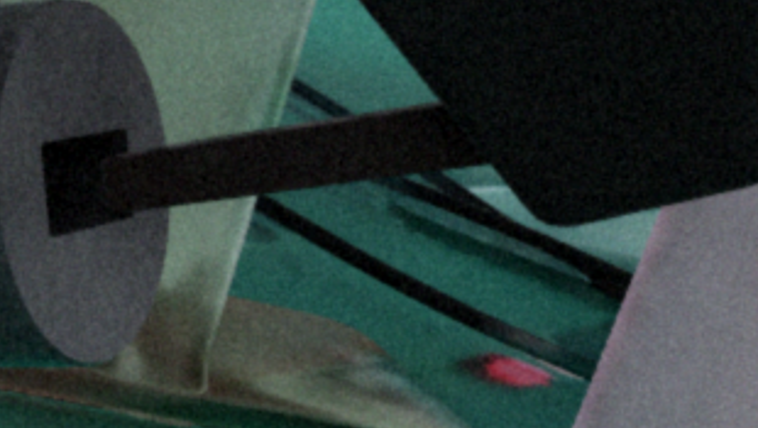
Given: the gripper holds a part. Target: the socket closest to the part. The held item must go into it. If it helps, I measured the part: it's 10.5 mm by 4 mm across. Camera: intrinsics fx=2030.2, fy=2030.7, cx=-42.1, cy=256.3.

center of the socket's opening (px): (89,181)
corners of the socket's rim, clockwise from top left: (40,143), (126,128), (134,216), (49,238)
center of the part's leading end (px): (139,178)

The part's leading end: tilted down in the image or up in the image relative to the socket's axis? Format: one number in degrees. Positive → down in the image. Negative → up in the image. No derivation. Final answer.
4
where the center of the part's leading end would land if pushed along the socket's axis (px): (92,181)
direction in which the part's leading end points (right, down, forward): [-0.73, 0.09, 0.68]
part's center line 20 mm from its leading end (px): (380,143)
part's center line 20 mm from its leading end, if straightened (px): (406,161)

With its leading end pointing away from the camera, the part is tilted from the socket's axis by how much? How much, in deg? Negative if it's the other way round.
11

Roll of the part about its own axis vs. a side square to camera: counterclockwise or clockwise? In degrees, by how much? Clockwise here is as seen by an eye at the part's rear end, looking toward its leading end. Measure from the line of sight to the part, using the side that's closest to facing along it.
counterclockwise, 3°
